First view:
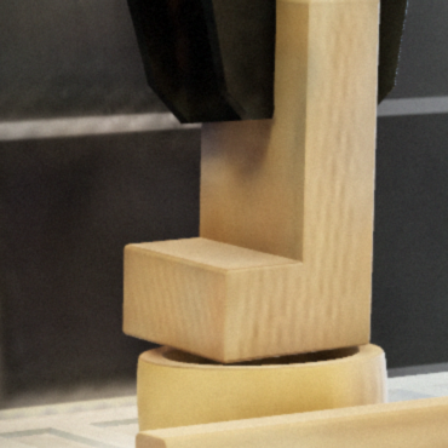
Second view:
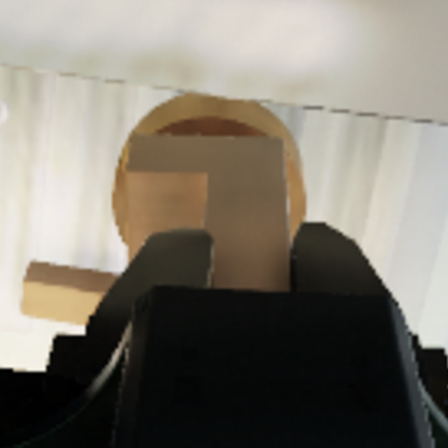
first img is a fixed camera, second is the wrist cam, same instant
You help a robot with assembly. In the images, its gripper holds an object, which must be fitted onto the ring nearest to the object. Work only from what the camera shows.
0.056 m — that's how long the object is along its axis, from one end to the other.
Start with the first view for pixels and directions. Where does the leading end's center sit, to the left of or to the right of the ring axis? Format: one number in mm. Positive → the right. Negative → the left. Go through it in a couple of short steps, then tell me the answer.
Leading end at (245, 339), ring at (261, 354)
Gap along the axis ≈ 2.2 mm
Pushed straight on, it lands at (246, 352)
Its miss has a component of 15.1 px to the left
Scale that way ≈ 6.18 px/mm
Offset = 15.1 / 6.18 = 2.4 mm
Answer: -2.4
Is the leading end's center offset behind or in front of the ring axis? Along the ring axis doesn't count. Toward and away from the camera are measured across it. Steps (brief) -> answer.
The first view: leading end at (245, 339), ring at (261, 354)
The second view: leading end at (206, 196), ring at (209, 207)
Let g be the gap along the axis, d the offset away from the first view's camera, and s the offset to the right in the first view
s ≈ -2.5 mm
In the first view it looks 2.5 mm out along the axis: 0.99 g + 0.13 d = 2.5
In the second view it looks -2.1 mm out along the axis: 0.46 g - 0.73 d + 0.51 s = -2.1
Solving: g = 2.2 mm, d = 2.5 mm
Answer: behind
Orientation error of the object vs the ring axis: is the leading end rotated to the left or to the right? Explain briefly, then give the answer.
Leading end at (245, 339)
30 mm back along its center line: (249, 156)
If it were straight, that would be at (240, 155)
The difference has a component of 8.9 px to the right
At about 6.22 px/mm, that's 8.9 / 6.22 = 1.4 mm
Its tail end leans asin(1.4 / 30) = 3° that way, so its leading end points to the left
Answer: left
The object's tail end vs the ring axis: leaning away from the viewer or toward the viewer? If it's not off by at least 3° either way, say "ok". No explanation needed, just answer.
toward
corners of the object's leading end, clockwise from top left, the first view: (121, 334), (266, 316), (371, 345), (223, 364)
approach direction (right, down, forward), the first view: [0.03, 1.00, 0.10]
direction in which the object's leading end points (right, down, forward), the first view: [-0.02, 0.99, 0.17]
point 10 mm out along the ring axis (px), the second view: (207, 230)
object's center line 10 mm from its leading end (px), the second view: (205, 223)
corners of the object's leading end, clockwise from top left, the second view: (131, 132), (284, 136), (277, 256), (134, 252)
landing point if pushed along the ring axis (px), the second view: (207, 191)
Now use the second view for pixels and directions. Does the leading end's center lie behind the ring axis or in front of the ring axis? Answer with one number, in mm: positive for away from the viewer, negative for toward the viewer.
-3.5
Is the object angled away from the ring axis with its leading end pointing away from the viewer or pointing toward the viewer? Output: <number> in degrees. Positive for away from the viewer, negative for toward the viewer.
-5
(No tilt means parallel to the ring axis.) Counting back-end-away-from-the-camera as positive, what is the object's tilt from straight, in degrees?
5 degrees
